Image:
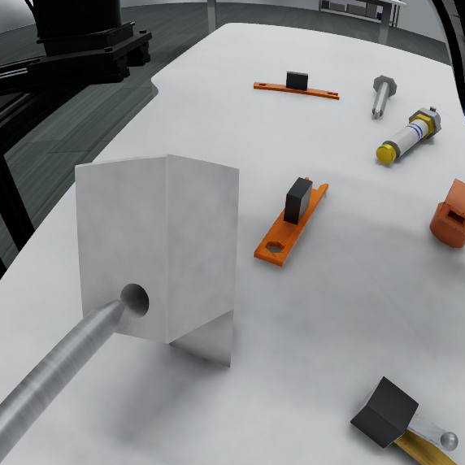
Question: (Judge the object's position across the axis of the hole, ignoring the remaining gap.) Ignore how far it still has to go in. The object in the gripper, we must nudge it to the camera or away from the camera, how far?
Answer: Away from the camera, 1.8 mm.
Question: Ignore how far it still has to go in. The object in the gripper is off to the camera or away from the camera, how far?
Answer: To the camera, 1.8 mm.
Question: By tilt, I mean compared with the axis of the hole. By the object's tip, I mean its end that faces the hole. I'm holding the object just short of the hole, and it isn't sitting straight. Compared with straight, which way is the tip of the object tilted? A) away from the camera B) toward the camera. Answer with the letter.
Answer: B
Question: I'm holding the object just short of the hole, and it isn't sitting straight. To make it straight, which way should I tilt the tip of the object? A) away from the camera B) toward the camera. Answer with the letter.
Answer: A
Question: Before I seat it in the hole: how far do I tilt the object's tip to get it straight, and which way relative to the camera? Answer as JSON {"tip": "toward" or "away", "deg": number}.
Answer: {"tip": "away", "deg": 7}
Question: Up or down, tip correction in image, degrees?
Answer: Down 20°
